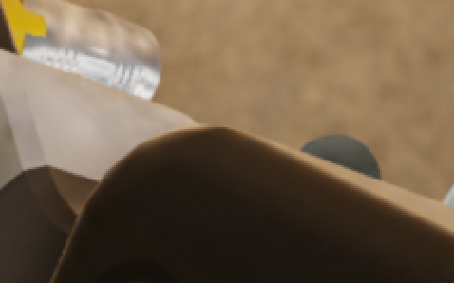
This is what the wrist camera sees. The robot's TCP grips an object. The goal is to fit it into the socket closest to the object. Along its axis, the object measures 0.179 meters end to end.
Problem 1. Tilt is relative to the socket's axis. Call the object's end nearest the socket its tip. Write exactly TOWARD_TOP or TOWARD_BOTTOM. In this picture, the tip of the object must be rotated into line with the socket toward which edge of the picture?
TOWARD_BOTTOM
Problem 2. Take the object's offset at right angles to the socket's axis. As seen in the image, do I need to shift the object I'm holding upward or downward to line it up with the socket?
downward
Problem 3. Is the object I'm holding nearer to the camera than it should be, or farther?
It's farther than it should be.
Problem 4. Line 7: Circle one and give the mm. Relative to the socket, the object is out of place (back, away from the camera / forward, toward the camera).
Back, away from the camera, 2.3 mm
